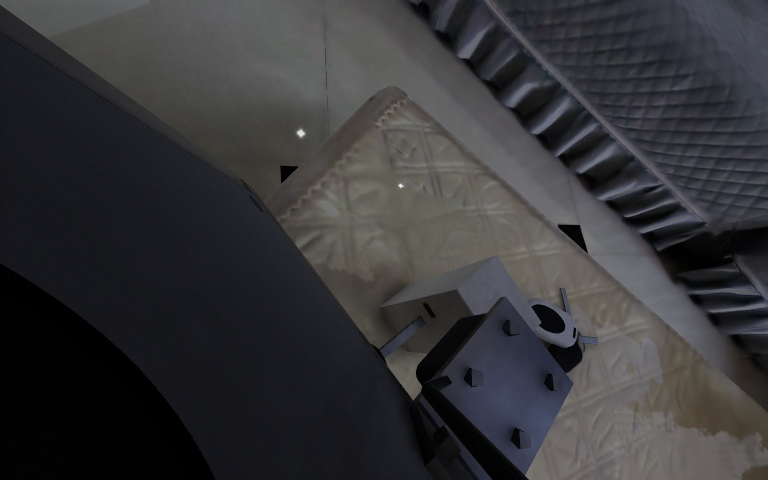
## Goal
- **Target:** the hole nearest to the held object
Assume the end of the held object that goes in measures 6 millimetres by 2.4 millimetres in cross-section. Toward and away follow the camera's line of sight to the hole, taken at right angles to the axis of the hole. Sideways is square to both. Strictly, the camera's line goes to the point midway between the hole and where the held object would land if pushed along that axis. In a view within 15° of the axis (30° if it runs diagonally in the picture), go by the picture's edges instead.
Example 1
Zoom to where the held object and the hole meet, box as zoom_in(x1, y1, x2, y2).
zoom_in(380, 270, 480, 370)
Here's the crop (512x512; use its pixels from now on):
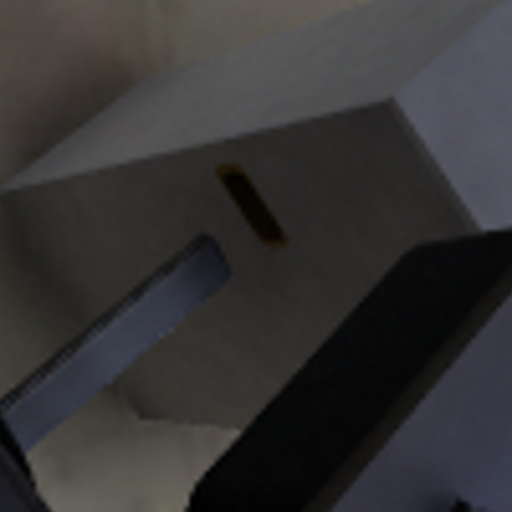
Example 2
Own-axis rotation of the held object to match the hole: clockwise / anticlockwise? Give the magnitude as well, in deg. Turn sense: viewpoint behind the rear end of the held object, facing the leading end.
Can't tell exactly from this view: somewhere between 11.0° clockwise and 31.0° anticlockwise. A closer look or another angle would help.
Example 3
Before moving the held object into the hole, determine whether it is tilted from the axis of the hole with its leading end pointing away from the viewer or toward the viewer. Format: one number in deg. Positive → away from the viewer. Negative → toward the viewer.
-4.8
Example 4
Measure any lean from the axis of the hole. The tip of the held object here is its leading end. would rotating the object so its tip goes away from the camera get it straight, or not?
yes
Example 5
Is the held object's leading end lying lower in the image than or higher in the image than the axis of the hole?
lower
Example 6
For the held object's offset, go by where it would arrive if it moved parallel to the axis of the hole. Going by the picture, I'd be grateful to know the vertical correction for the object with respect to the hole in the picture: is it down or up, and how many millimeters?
Up, 1.5 mm
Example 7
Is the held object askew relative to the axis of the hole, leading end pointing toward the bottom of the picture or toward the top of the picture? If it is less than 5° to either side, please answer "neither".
neither
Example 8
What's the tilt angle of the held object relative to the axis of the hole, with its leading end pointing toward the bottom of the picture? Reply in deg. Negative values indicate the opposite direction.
-0.1
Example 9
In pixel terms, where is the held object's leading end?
[219, 252]
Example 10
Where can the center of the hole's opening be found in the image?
[251, 206]
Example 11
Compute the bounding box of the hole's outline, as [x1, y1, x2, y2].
[221, 170, 282, 241]
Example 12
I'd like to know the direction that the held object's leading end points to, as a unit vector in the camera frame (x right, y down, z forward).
[0.77, -0.51, 0.38]
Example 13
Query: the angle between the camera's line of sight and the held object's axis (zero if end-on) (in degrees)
70.8°
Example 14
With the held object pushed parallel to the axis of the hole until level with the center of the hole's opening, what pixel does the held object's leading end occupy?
[250, 225]
